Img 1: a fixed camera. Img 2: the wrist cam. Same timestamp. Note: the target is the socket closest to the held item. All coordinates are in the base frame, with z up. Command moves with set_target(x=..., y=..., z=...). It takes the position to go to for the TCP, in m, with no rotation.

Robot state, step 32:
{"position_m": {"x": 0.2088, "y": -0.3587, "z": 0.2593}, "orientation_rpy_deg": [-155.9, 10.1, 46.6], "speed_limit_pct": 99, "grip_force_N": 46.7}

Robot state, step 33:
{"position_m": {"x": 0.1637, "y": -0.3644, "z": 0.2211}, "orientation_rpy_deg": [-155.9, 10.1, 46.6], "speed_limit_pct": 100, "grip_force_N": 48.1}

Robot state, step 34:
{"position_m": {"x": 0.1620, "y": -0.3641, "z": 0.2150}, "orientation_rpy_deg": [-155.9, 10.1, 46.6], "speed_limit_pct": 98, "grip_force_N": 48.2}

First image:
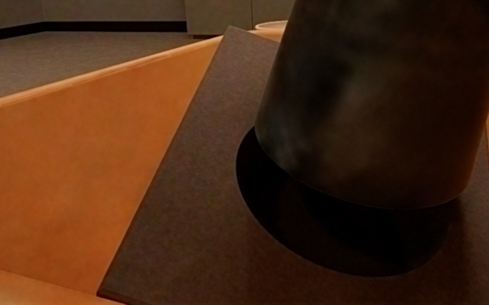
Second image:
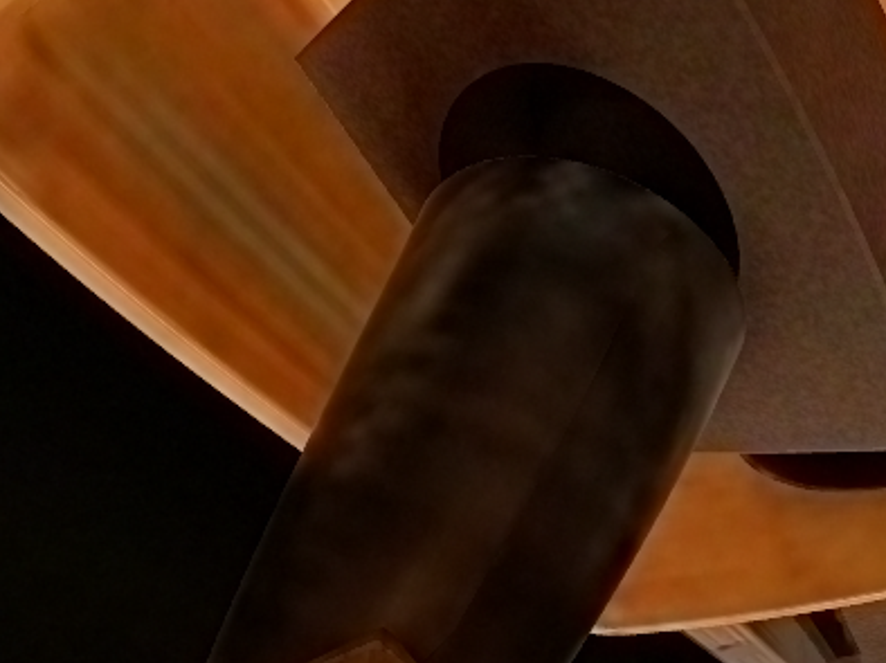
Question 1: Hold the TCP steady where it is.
set_target(x=0.1620, y=-0.3641, z=0.2150)

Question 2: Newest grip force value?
48.2 N
